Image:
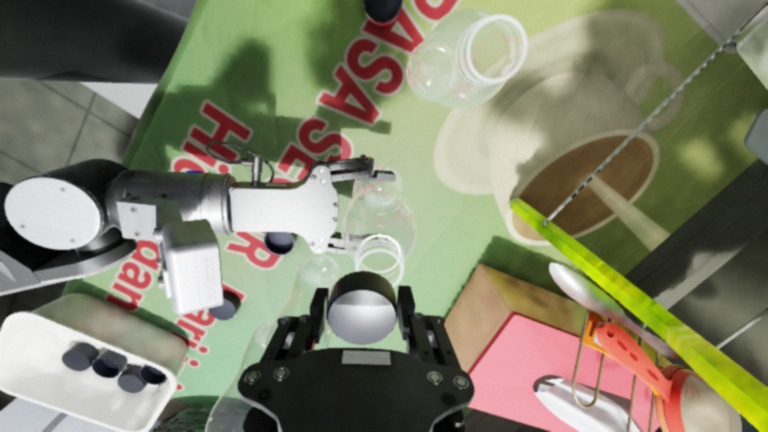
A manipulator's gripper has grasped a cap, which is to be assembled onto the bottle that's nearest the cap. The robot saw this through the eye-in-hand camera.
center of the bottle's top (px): [379, 271]
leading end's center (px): [363, 299]
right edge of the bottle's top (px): [404, 271]
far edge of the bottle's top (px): [379, 292]
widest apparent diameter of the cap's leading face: 66 px
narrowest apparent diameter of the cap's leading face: 54 px
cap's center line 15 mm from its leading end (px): [362, 315]
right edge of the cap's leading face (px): [395, 299]
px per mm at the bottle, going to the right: 1.5
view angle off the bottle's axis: 31°
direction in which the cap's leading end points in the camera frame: [-0.03, -0.37, 0.93]
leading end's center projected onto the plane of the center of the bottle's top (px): [364, 278]
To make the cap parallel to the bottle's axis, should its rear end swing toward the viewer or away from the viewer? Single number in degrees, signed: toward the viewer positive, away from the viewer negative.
1
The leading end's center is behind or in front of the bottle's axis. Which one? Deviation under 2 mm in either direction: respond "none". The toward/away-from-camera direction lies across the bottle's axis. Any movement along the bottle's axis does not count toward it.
behind
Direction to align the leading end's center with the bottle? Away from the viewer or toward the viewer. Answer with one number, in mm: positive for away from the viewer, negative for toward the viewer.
-5.4
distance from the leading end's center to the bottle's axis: 11.6 mm
